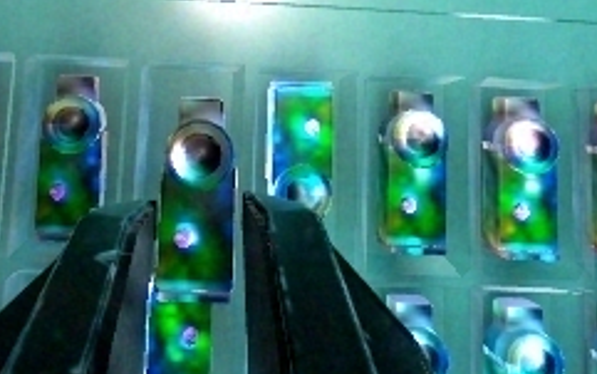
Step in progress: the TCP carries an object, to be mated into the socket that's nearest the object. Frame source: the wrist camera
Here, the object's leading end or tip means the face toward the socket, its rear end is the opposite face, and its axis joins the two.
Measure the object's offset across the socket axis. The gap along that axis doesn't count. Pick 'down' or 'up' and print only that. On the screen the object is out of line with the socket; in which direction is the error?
down

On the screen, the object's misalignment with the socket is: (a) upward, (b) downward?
(b) downward

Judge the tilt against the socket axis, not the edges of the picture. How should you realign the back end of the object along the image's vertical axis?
Tilt it down

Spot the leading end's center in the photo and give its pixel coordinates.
[198, 191]

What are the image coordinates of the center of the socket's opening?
[188, 161]

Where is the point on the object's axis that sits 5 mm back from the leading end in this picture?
[198, 193]

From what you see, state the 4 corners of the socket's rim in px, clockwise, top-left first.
[142, 58], [245, 64], [236, 268], [128, 264]

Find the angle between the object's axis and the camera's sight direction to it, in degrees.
4 deg

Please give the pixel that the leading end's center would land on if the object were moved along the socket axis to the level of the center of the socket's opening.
[195, 180]

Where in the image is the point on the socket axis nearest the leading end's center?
[190, 170]
